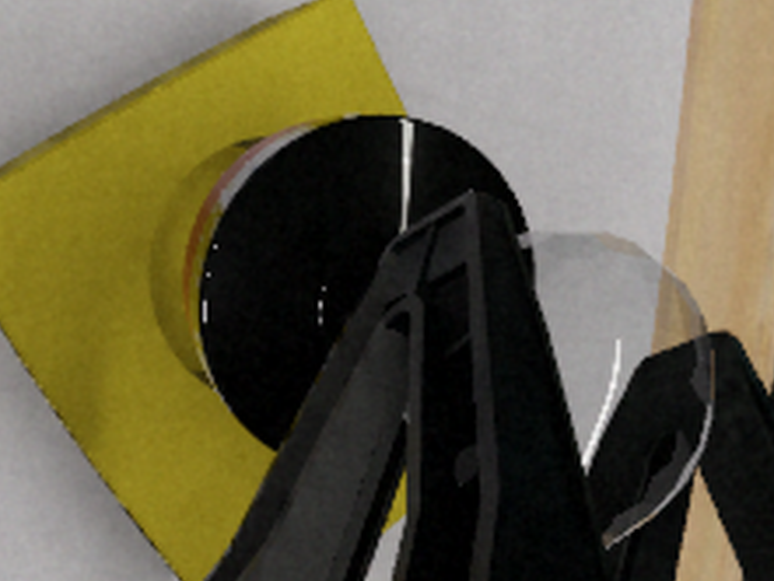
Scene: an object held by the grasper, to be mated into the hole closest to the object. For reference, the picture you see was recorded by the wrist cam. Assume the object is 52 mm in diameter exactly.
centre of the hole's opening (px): [278, 271]
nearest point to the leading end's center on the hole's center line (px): [377, 291]
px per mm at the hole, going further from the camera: 4.6
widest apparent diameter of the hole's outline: 269 px
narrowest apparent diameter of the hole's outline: 243 px

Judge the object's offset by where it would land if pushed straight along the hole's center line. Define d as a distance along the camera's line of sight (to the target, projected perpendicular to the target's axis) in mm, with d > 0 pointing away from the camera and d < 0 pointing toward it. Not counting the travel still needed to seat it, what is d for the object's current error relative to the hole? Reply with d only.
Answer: -7.4

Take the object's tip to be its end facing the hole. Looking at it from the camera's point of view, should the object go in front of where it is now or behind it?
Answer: behind
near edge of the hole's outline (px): [151, 244]

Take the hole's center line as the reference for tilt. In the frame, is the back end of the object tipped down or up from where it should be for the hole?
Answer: down
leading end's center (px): [338, 277]
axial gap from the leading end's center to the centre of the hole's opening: 0.0397 m
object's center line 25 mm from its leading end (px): [410, 317]

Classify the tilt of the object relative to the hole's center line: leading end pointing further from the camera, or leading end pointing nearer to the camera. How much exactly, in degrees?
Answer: further, 3 deg

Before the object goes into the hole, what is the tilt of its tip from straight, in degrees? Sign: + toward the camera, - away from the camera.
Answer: -3°
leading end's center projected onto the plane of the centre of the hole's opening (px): [245, 259]
